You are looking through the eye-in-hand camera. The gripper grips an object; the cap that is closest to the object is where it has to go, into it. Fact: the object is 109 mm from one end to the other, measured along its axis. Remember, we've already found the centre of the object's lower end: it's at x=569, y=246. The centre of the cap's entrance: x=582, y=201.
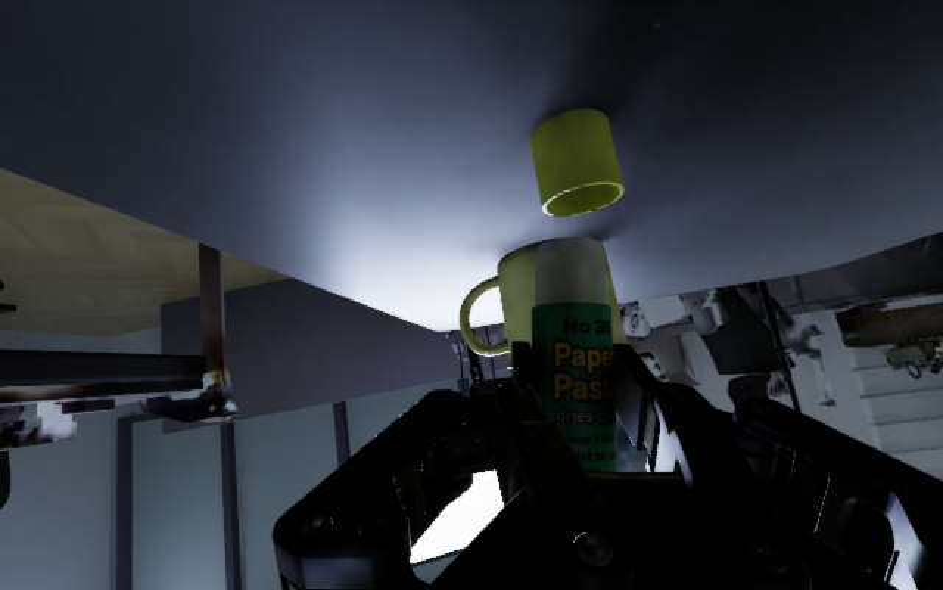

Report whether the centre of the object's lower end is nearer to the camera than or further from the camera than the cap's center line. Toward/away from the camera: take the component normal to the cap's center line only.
Further
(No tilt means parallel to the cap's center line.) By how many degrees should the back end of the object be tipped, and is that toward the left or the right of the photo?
9°, toward the right.
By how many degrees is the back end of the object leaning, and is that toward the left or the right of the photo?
9°, toward the left.
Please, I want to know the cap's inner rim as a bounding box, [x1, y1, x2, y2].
[545, 184, 620, 215]
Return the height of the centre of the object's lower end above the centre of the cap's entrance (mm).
14 mm
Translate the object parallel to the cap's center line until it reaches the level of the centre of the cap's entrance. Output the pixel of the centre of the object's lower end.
x=562, y=212
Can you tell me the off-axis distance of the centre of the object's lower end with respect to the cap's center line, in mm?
11 mm
